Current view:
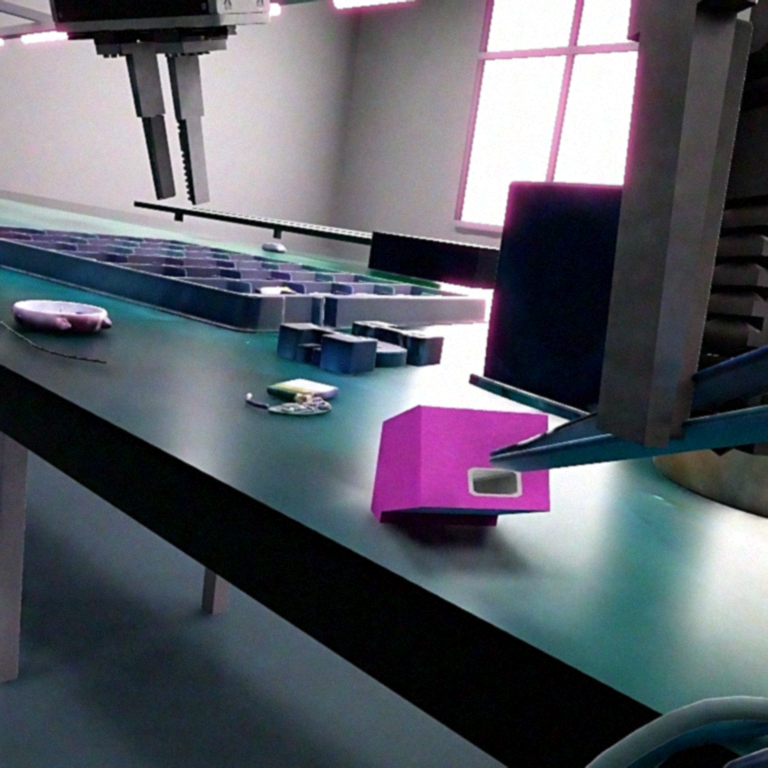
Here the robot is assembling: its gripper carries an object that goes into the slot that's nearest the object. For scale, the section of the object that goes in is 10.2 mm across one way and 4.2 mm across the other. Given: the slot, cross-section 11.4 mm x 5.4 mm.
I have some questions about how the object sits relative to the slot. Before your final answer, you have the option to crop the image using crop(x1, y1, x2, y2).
crop(420, 370, 630, 580)
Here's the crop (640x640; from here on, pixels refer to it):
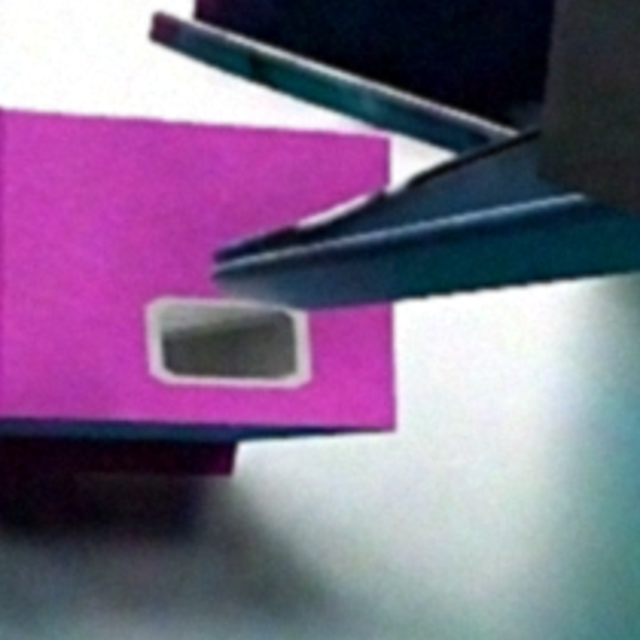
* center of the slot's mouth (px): (229, 342)
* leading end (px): (253, 280)
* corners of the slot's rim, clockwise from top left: (160, 303), (296, 310), (297, 380), (160, 375)
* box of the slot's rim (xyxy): [160, 303, 297, 380]
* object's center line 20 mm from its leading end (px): (389, 248)
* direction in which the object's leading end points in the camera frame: [-0.29, 0.19, 0.94]
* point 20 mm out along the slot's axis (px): (353, 322)
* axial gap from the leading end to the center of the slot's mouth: 14.7 mm
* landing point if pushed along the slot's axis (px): (169, 298)
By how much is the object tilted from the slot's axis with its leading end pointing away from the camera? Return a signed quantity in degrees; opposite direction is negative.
0
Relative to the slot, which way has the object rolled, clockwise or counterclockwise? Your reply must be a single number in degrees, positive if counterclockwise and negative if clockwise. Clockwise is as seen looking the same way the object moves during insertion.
-10
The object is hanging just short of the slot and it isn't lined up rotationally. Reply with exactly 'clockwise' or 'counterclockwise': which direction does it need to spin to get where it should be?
counterclockwise
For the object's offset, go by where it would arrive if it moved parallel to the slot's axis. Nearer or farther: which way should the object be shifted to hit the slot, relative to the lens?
Farther
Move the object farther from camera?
Yes
